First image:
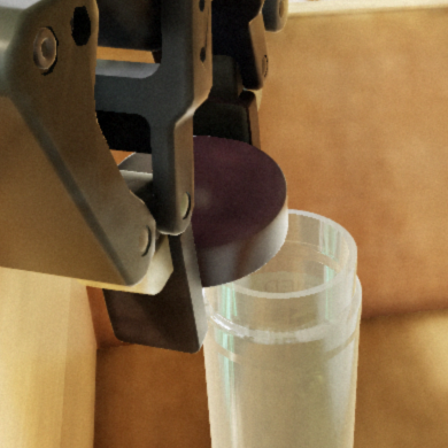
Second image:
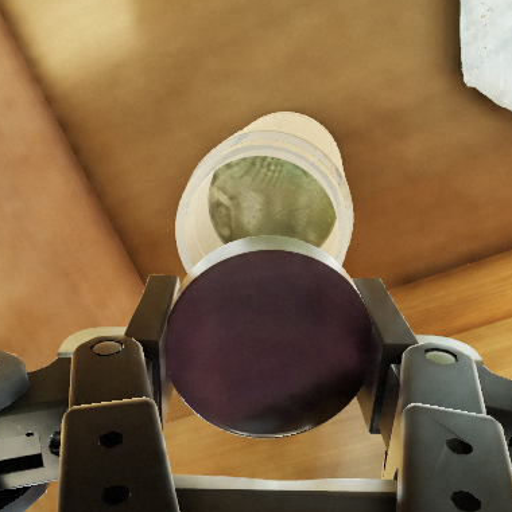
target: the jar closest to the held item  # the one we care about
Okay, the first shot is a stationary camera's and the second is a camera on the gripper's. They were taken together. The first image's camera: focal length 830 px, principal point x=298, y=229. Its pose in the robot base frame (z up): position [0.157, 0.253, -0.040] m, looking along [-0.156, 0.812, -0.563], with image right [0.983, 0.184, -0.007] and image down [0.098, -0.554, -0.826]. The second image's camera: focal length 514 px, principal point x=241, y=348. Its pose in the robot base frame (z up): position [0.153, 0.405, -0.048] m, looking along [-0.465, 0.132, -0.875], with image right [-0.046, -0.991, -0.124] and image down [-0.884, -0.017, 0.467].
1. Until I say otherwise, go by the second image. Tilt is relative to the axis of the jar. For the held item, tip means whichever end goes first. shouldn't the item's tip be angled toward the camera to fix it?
yes

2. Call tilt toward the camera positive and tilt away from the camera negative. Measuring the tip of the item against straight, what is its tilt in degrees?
-3°

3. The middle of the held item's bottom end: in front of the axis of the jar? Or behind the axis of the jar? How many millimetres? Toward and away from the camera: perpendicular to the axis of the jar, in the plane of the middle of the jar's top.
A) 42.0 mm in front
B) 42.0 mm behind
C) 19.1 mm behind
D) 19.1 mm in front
C

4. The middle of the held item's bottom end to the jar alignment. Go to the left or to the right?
Left

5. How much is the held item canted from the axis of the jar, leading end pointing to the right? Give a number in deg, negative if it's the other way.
-6
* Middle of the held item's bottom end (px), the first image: x=198, y=225
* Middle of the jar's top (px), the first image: x=279, y=249
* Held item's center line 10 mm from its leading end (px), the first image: x=195, y=194
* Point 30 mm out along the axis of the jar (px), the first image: x=277, y=142
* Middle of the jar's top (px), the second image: x=260, y=237
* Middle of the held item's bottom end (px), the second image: x=266, y=330
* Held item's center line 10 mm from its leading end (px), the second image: x=268, y=349
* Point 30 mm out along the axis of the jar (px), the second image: x=244, y=286
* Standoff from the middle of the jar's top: 5.8 mm
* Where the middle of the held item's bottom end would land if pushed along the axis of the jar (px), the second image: x=268, y=319
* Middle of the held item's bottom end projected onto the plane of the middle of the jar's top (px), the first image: x=200, y=244
